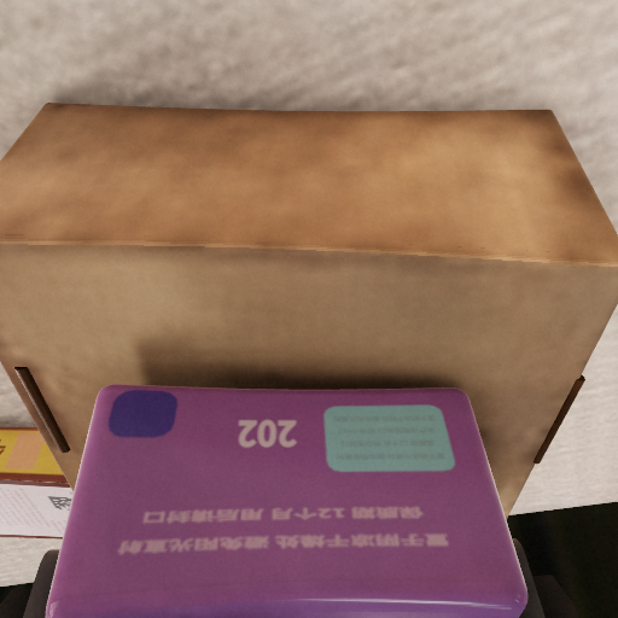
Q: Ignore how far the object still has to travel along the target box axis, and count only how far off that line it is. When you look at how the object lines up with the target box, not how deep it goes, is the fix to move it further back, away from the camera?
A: No
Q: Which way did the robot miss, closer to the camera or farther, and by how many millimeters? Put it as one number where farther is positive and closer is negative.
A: +11.0 mm
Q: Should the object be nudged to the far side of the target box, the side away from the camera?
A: No
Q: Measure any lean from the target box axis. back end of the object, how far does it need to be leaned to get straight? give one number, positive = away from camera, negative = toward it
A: +3°
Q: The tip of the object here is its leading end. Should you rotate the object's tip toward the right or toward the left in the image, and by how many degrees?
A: Toward the right, 5°
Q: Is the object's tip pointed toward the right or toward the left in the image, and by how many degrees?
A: Toward the left, 5°
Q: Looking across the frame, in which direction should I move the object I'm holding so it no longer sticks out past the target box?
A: To the left.
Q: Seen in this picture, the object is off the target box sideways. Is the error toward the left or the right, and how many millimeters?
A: Toward the right, 1.3 mm
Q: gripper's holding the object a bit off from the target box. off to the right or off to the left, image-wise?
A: to the right
